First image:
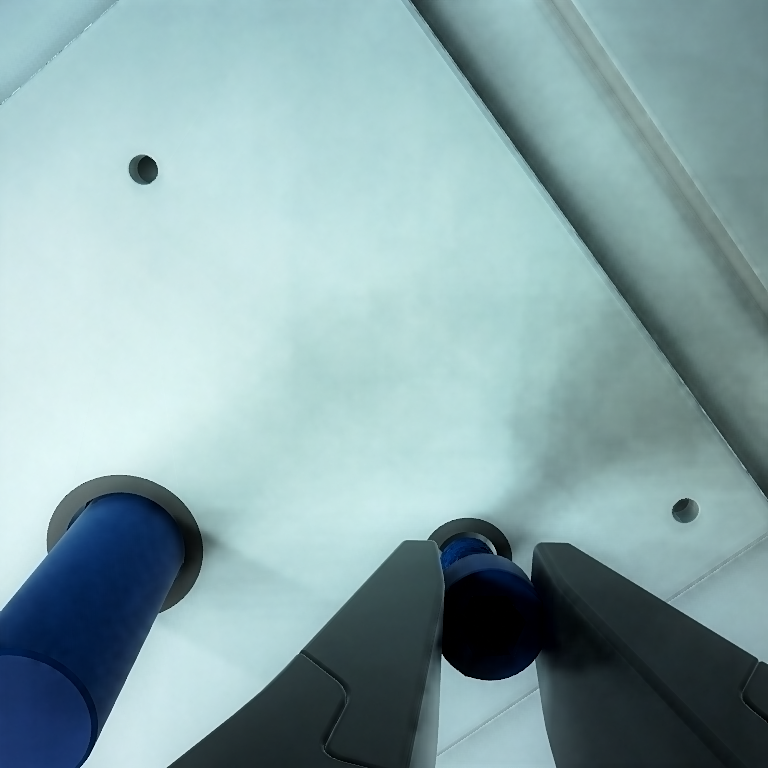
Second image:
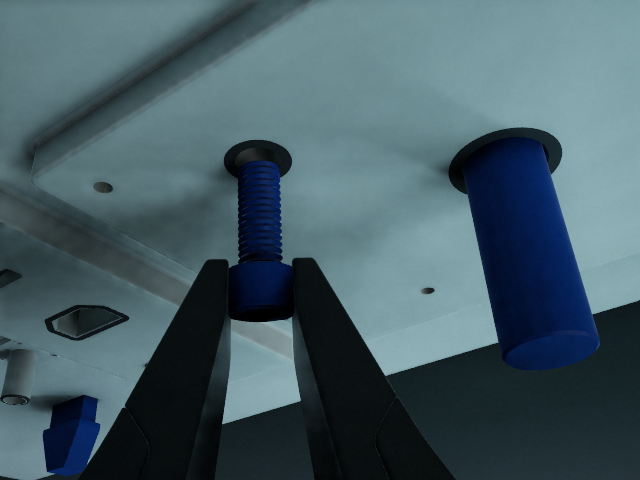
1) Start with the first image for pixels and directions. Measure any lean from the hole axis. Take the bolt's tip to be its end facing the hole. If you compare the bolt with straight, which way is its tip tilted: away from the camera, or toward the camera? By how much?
Away from the camera, 12 degrees
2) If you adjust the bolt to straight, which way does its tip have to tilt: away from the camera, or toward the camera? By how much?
Toward the camera, 12 degrees
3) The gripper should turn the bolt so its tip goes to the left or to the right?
So the tip goes to the right.
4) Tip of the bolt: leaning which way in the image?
Left
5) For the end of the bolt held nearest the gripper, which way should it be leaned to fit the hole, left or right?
left
